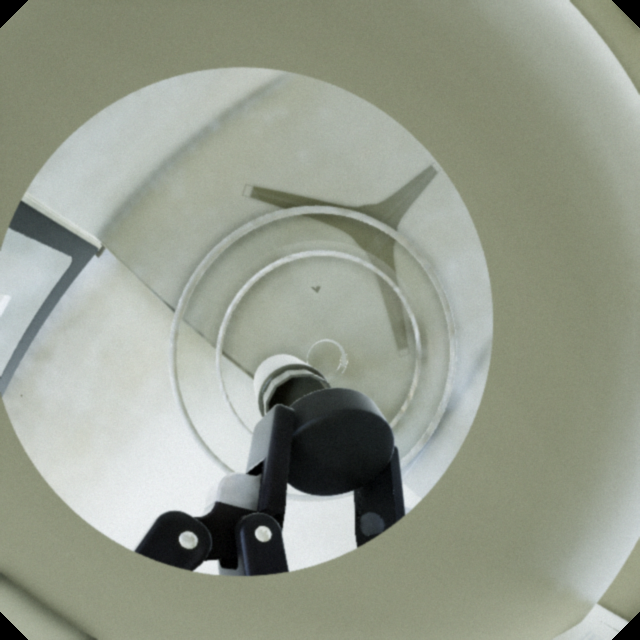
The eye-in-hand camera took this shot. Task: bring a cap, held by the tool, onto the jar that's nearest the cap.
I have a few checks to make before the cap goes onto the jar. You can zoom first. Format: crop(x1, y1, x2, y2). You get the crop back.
crop(250, 340, 440, 530)
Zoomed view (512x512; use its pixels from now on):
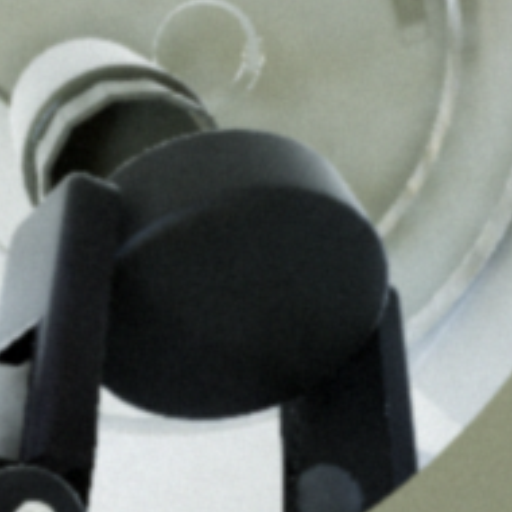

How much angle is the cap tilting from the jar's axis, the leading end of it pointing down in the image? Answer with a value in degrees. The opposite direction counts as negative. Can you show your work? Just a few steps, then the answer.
Leading end at [212, 246]
10 mm back along its center line: [228, 290]
If it were straight, that would be at [233, 271]
The difference has a component of 20.6 px down in the image
At about 6.56 px/mm, that's 20.6 / 6.56 = 3.1 mm
Its back end leans asin(3.1 / 10) = 18° that way, so its leading end points up in the image
=> -18

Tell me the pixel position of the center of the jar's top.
[141, 187]

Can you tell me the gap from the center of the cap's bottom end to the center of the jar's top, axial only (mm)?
33.0

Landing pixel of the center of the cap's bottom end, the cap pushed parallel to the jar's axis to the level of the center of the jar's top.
[161, 186]

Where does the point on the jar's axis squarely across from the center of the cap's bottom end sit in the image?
[187, 248]
